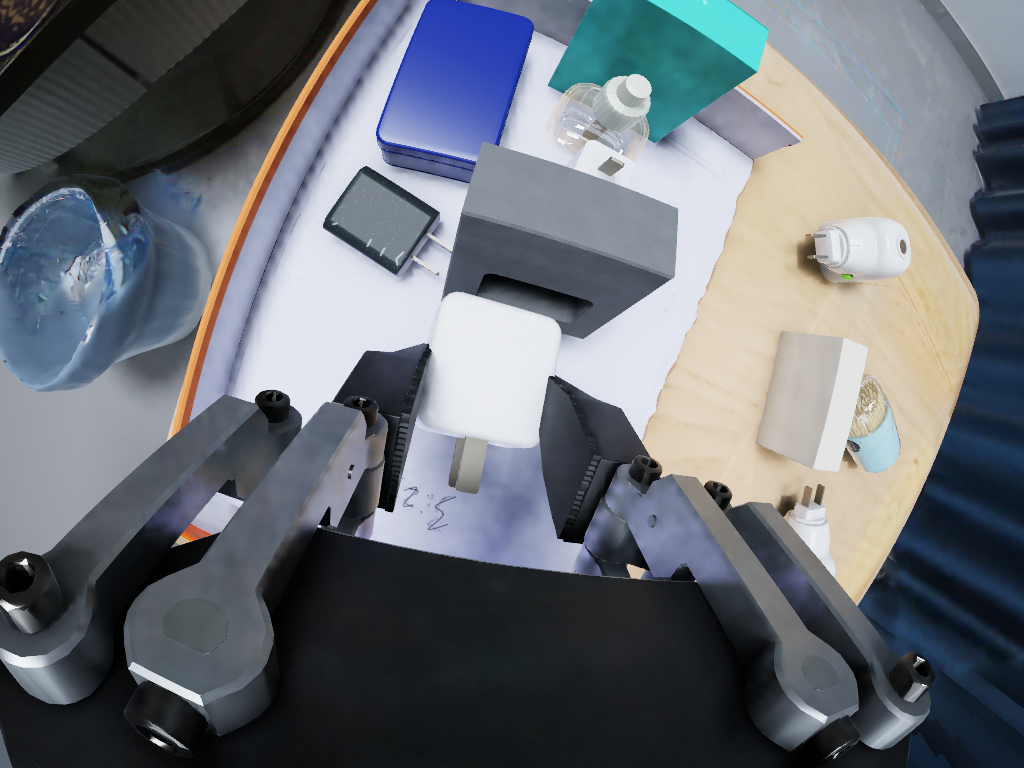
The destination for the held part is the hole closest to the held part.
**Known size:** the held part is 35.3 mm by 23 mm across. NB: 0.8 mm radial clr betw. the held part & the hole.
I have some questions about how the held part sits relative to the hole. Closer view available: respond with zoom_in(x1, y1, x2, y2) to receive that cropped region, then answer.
zoom_in(330, 150, 730, 550)
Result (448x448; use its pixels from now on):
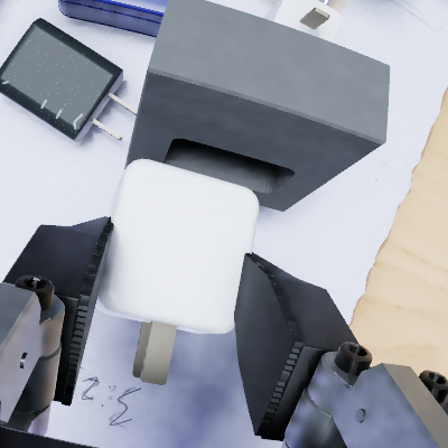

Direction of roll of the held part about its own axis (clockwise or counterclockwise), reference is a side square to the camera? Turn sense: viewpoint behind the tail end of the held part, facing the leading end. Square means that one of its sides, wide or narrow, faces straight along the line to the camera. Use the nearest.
Clockwise

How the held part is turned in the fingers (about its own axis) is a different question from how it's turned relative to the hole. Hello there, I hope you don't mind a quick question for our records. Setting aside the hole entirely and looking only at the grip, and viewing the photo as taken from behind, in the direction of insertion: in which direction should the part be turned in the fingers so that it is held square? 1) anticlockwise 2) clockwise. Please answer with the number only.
1

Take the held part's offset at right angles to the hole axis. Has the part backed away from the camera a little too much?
No

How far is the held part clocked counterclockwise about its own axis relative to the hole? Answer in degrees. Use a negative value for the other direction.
-5

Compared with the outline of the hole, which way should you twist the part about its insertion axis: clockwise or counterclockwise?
Twist it counterclockwise.
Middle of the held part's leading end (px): (187, 181)
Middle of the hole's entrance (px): (226, 167)
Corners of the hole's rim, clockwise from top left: (174, 136), (298, 171), (270, 194), (161, 165)
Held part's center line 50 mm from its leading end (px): (149, 371)

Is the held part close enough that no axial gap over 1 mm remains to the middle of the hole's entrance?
No
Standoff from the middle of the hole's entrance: 12.5 mm
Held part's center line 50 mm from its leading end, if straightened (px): (147, 371)
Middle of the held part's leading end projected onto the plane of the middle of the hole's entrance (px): (197, 139)
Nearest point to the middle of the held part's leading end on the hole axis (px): (219, 206)
